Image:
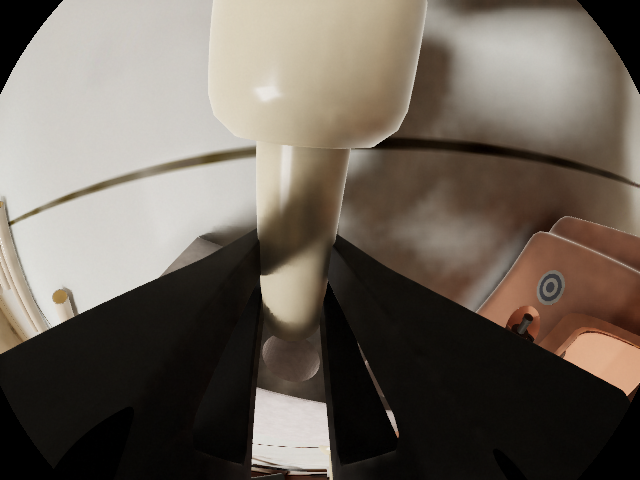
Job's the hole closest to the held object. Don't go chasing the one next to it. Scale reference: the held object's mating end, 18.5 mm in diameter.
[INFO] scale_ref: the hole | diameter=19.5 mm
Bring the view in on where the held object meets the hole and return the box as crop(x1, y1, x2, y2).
crop(150, 10, 540, 400)
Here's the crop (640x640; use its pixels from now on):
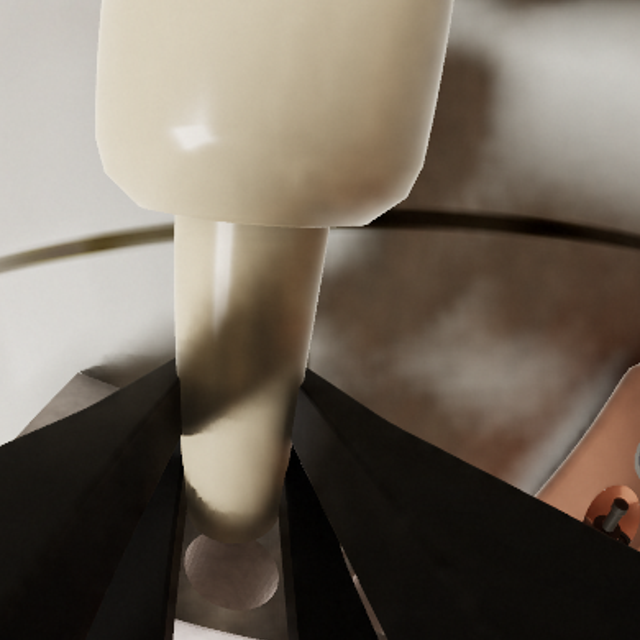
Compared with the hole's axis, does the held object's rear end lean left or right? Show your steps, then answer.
Leading end at [232, 510]
50 mm back along its center line: [251, 230]
If it were straight, that would be at [345, 251]
The difference has a component of 90.0 px left
At about 7.78 px/mm, that's 90.0 / 7.78 = 11.6 mm
Its rear end leans asin(11.6 / 50) = 13° that way, so its leading end points right
So: Left
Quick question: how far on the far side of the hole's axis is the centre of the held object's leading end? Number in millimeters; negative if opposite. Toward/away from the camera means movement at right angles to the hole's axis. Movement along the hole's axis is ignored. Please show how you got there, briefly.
Leading end at [232, 510], hole at [232, 567]
Gap along the axis ≈ 11.6 mm
Pushed straight in, it lands at [217, 544]
Its miss has a component of 14.8 px to the far side
Scale that way ≈ 3.79 px/mm
Offset = 14.8 / 3.79 = 3.9 mm
So: 3.9
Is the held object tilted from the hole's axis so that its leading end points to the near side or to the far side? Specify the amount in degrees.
Far side, 5 degrees
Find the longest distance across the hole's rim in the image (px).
97 px
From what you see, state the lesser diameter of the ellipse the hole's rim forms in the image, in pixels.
76 px
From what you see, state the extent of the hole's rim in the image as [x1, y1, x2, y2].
[184, 529, 278, 610]
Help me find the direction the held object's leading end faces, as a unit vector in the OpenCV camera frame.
[-0.11, 0.87, 0.49]
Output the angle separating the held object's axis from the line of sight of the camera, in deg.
41 degrees
